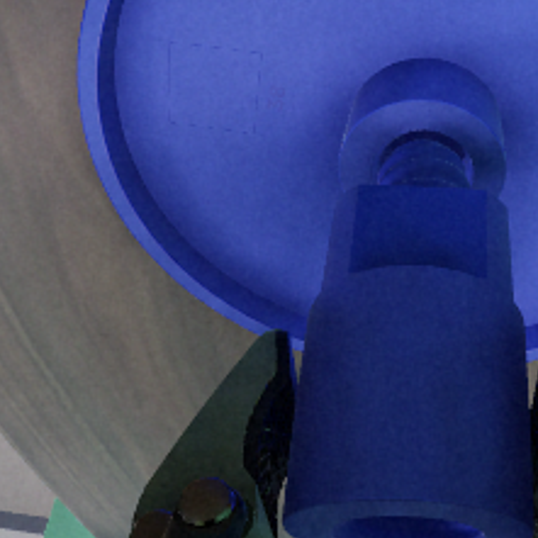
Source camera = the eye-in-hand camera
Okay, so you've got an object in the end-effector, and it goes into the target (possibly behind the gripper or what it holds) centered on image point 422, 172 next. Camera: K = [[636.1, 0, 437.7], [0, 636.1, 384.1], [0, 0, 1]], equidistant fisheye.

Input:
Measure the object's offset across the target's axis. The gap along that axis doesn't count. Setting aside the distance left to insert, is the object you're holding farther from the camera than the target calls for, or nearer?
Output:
Nearer
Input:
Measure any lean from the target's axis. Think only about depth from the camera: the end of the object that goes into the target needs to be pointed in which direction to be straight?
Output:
Away from the camera
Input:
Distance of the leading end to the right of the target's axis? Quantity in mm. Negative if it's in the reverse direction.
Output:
0
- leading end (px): [424, 164]
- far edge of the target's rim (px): [420, 211]
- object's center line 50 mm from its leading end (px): [415, 336]
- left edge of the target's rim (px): [371, 170]
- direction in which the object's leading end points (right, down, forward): [0.02, -0.88, 0.47]
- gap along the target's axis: 5 mm
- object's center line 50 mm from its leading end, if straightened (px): [415, 311]
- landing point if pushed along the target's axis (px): [424, 153]
